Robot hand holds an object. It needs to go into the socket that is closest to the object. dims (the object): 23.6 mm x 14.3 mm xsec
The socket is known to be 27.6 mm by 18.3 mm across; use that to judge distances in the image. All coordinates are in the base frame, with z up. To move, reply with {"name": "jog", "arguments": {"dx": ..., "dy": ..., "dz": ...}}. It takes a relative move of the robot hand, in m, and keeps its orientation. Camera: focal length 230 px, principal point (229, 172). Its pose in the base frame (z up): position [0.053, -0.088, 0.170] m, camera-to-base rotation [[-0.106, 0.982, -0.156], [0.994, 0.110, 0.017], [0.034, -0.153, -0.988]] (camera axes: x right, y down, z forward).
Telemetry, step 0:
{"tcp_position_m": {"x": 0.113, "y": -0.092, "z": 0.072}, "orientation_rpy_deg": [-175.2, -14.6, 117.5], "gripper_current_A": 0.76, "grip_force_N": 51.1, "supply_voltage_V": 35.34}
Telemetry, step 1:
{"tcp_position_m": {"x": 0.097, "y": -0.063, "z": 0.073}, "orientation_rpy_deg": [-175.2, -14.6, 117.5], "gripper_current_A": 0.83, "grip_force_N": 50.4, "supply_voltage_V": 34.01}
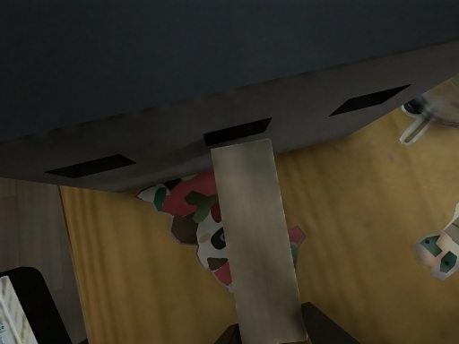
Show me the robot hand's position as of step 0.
{"x": 0.113, "y": -0.092, "z": 0.072}
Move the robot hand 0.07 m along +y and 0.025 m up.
{"name": "jog", "arguments": {"dx": 0.000, "dy": 0.070, "dz": 0.025}}
